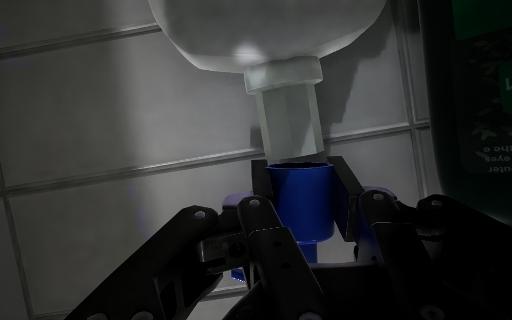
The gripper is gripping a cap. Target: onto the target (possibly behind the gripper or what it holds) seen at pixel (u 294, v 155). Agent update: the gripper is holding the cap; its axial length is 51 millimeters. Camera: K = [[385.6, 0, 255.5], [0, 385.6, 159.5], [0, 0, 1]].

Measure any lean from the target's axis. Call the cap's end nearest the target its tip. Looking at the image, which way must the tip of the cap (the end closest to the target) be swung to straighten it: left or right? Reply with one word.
left

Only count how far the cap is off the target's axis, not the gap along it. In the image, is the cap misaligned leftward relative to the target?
No

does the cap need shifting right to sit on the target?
no

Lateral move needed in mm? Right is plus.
-0.8 mm
